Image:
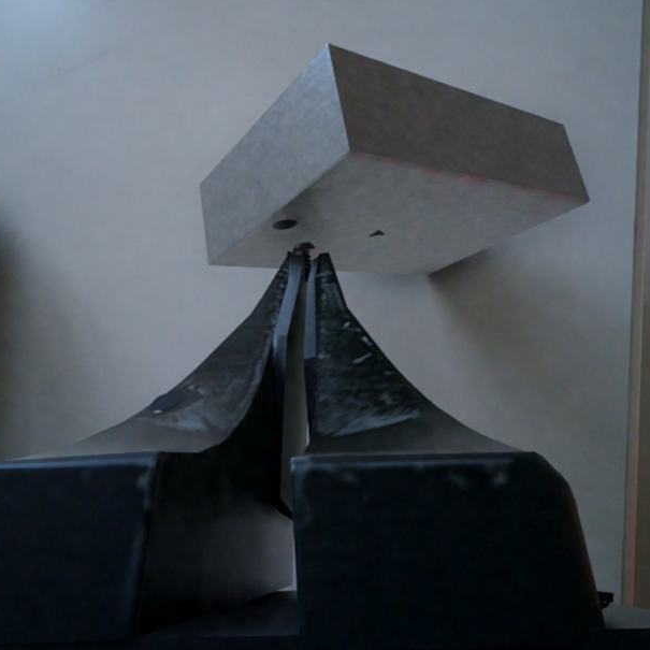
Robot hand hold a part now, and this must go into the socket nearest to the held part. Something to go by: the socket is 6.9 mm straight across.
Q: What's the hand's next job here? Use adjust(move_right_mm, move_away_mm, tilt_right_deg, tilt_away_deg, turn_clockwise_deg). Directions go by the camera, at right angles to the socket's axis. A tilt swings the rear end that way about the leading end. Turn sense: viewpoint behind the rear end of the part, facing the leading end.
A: adjust(-4.0, -7.7, -1, -12, 0)
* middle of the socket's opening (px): (284, 224)
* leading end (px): (302, 243)
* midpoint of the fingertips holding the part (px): (306, 250)
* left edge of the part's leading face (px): (291, 245)
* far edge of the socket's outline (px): (285, 229)
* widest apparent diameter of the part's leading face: 22 px
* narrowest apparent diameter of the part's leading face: 3 px
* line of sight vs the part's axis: 83°
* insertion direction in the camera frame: [-0.16, -0.94, 0.31]
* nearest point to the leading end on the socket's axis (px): (286, 236)
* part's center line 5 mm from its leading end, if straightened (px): (305, 260)
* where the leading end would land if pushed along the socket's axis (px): (300, 232)
